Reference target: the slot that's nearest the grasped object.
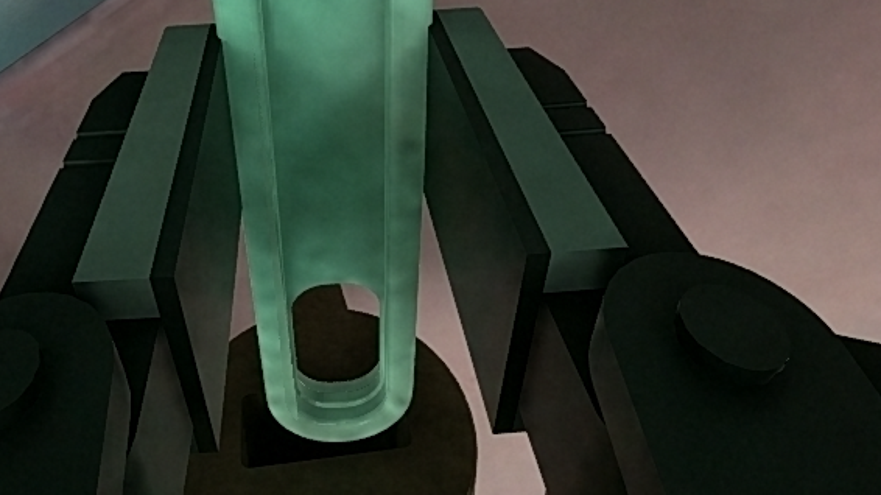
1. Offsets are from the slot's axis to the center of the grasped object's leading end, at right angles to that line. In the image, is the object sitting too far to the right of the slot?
Yes

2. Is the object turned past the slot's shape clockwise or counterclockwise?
clockwise

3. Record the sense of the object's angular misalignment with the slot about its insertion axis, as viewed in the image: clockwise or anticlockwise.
clockwise

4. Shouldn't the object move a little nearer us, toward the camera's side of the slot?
No

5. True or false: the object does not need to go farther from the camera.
False

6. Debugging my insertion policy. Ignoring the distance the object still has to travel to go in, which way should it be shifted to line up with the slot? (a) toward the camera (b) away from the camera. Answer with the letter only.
b
